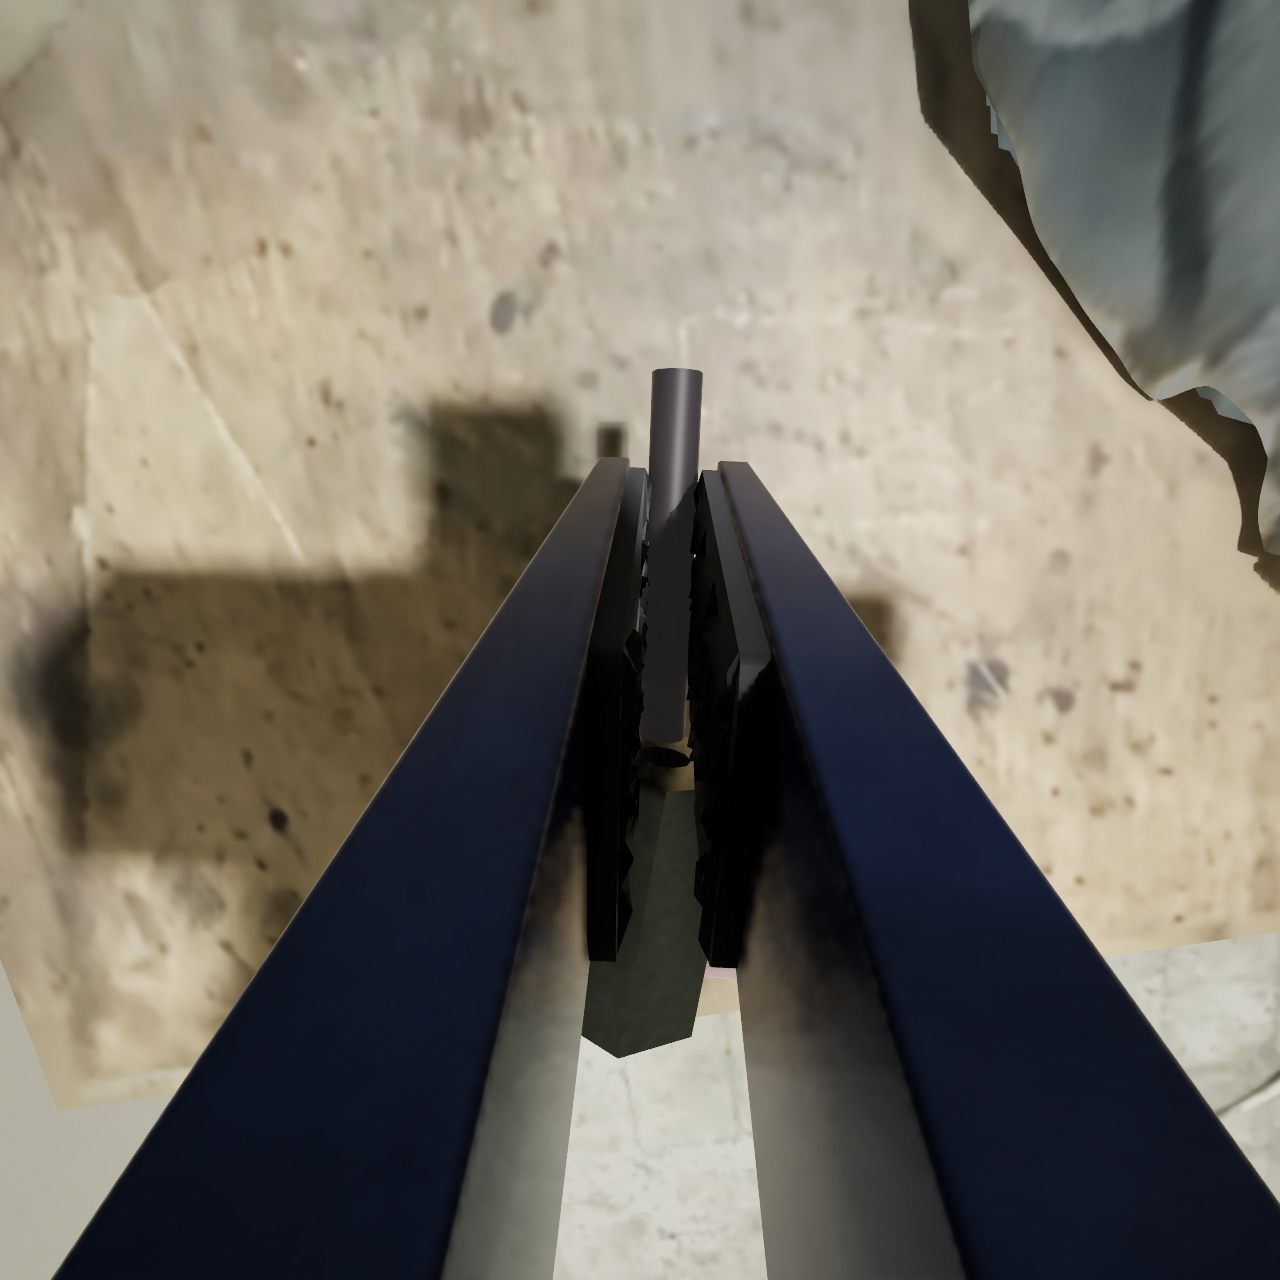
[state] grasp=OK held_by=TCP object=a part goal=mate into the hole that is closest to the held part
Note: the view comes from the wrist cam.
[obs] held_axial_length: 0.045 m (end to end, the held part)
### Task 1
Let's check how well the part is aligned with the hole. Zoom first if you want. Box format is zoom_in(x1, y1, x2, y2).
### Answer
zoom_in(480, 480, 860, 860)
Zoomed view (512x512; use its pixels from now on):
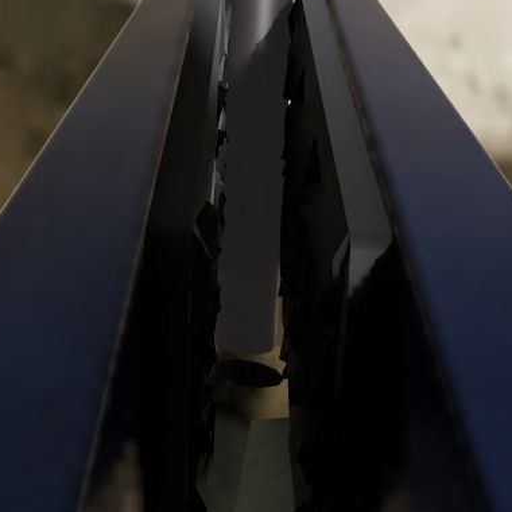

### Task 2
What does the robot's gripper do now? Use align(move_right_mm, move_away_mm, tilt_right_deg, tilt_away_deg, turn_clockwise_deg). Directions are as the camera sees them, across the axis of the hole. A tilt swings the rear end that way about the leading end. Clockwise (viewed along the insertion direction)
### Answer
align(0.8, -4.5, 7, 1, 0)

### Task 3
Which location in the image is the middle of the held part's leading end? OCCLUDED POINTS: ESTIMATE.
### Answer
(245, 344)

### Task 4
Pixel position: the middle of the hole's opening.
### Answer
(248, 373)

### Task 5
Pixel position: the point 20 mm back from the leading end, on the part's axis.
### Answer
(254, 139)

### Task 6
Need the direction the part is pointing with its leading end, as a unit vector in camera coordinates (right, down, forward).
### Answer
[-0.03, 0.98, 0.21]

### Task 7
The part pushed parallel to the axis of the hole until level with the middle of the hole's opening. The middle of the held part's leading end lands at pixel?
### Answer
(243, 355)

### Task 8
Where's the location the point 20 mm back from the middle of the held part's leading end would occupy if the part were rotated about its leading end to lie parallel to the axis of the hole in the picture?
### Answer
(281, 142)
